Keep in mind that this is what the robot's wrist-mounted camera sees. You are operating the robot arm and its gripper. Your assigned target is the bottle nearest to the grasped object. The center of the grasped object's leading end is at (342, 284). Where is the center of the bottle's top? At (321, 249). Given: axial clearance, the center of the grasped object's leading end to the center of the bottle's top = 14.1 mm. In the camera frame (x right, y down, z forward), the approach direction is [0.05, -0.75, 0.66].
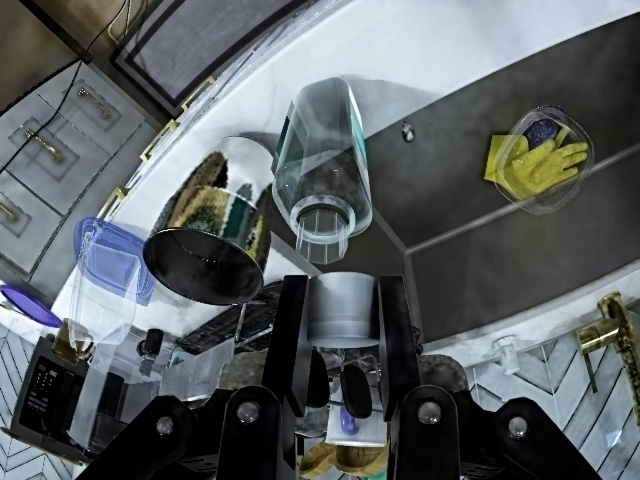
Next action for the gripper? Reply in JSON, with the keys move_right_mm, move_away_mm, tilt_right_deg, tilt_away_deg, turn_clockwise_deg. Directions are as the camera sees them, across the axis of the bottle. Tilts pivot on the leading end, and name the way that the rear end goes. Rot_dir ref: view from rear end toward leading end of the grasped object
{"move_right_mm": -7.4, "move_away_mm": -0.1, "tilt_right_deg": -1, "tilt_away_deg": -15, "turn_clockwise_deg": 0}

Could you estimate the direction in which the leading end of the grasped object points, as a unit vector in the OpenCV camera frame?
[0.02, -0.89, 0.45]

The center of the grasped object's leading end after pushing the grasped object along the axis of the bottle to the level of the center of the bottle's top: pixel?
(342, 250)

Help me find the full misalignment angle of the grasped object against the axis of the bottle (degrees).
15°
